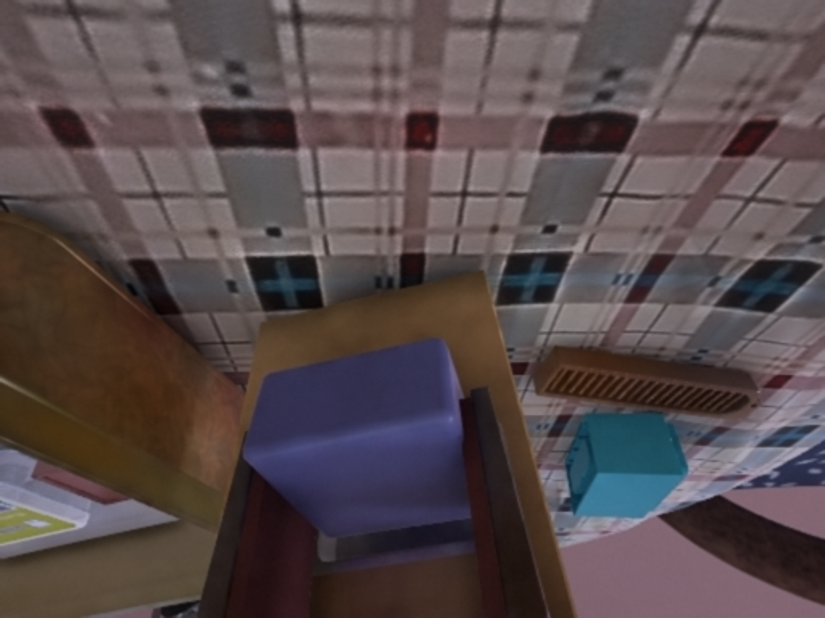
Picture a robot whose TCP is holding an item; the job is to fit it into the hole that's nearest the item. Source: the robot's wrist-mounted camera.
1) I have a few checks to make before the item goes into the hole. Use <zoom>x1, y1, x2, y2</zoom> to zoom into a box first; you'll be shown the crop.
<zoom>230, 308, 540, 618</zoom>
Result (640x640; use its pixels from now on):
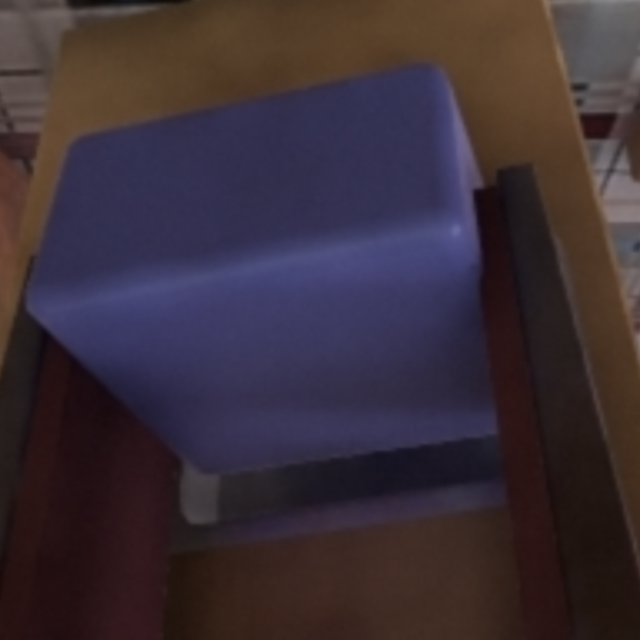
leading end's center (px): (360, 373)
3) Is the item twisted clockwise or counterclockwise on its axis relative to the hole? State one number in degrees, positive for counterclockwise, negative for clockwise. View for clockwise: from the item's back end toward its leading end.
-1
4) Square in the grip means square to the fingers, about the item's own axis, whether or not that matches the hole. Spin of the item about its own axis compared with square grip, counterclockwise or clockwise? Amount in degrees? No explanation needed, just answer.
0 degrees
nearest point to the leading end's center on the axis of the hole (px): (356, 376)
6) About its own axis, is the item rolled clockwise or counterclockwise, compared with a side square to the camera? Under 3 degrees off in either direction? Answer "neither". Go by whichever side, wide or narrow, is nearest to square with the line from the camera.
clockwise
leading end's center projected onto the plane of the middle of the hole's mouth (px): (365, 379)
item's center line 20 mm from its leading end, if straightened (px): (307, 305)
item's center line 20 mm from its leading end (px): (307, 286)
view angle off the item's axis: 30 degrees
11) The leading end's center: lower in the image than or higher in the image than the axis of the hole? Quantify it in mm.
higher, 0.3 mm
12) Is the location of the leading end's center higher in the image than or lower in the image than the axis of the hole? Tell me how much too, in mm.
higher, 0.3 mm
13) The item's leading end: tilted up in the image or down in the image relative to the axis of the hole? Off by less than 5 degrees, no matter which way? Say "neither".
down
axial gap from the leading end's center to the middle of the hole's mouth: 2.3 mm
